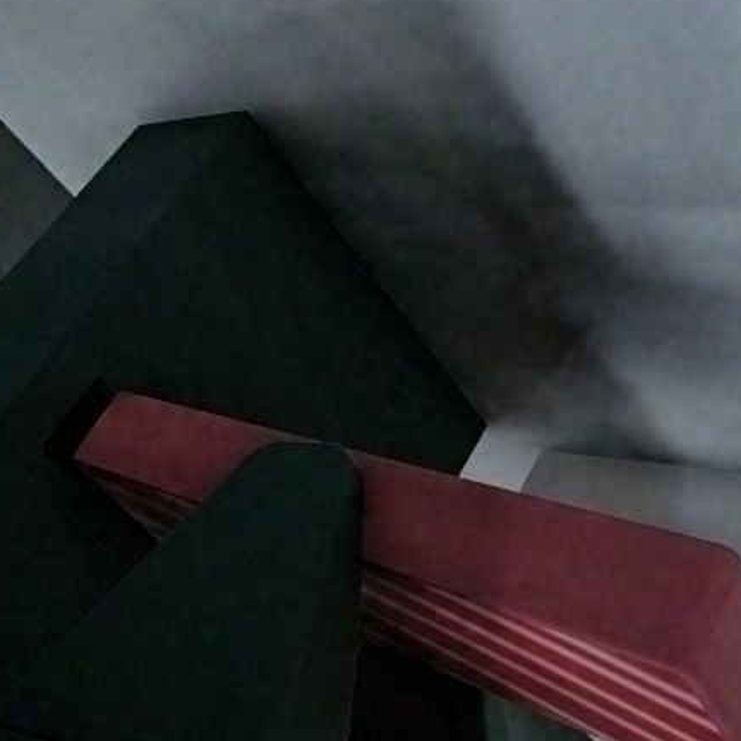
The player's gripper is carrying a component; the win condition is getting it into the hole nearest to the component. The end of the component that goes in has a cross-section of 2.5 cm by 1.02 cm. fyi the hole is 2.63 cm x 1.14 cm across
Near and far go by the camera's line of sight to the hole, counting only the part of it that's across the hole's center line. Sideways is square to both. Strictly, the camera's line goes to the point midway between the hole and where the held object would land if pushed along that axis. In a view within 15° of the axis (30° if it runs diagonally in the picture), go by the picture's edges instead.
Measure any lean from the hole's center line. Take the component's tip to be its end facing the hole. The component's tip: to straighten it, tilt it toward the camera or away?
Away, by 5.6°.
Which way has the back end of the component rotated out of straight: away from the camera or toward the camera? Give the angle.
Away from the camera, 5.6°
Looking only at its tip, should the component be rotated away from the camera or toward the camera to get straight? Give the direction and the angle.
Away from the camera, 5.6°
